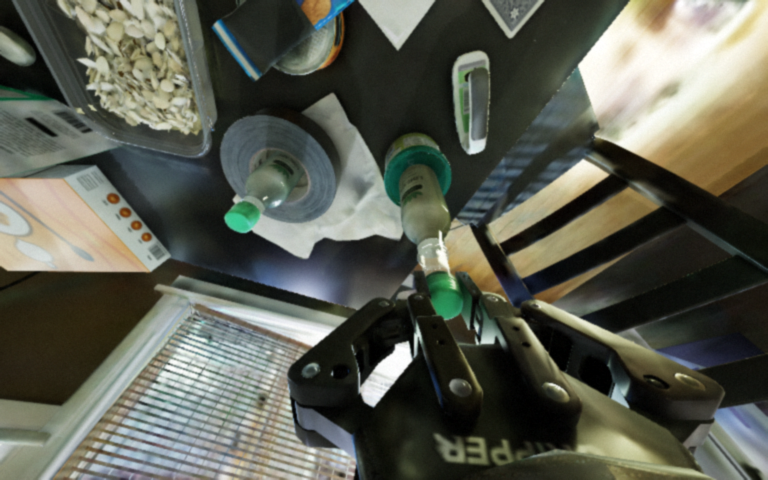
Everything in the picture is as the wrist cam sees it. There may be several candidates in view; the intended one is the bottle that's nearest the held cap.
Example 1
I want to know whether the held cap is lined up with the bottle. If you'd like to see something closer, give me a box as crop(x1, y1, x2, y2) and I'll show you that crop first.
crop(370, 230, 470, 330)
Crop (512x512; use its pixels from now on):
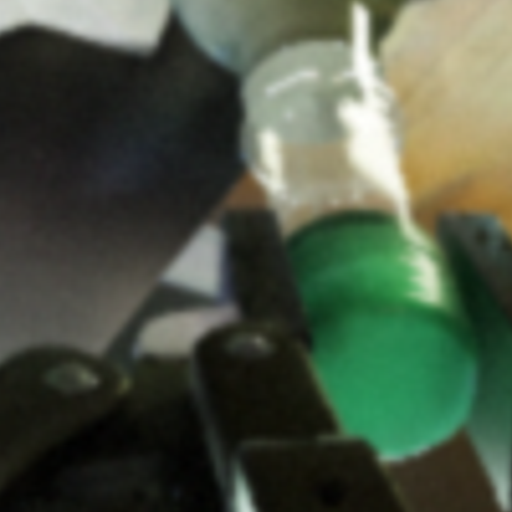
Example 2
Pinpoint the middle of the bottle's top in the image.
(342, 229)
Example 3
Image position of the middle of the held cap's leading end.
(354, 284)
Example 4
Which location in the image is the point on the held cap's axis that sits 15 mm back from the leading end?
(373, 356)
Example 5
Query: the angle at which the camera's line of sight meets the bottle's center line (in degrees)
49 deg
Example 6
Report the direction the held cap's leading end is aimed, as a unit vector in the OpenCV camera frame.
[0.06, -0.43, 0.90]
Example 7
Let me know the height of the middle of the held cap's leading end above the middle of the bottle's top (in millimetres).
10.1 mm
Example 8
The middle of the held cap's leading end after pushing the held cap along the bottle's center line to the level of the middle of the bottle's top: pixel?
(343, 229)
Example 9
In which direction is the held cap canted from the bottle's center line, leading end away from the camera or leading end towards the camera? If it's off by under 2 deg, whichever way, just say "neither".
away
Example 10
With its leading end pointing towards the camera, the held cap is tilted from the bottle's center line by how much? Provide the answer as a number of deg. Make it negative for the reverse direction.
-14
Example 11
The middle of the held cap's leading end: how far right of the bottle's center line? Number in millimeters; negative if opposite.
+0.1
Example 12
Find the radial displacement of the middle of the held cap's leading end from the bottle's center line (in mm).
0.1 mm
